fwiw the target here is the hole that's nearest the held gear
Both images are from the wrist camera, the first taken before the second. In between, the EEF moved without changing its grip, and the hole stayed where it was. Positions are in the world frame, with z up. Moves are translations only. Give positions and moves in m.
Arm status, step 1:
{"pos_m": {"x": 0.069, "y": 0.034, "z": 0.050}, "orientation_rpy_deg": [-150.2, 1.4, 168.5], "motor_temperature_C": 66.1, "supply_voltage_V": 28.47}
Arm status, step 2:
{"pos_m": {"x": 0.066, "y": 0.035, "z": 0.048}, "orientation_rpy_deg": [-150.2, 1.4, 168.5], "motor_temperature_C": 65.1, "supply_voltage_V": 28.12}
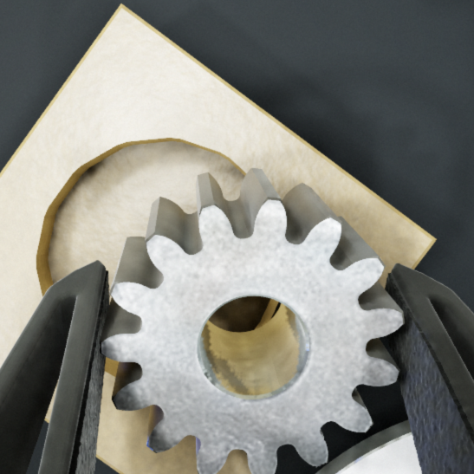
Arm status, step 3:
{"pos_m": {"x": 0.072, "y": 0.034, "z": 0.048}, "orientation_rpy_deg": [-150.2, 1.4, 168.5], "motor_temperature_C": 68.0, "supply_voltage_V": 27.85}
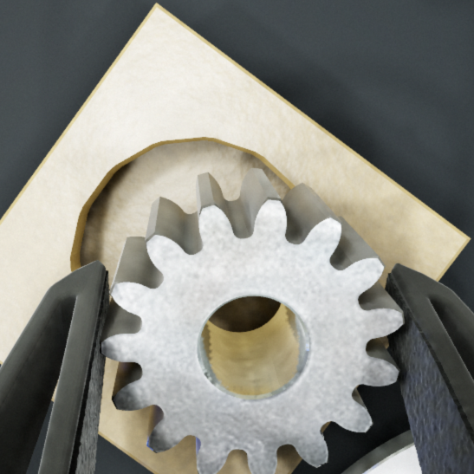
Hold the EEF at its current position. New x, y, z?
{"x": 0.072, "y": 0.034, "z": 0.048}
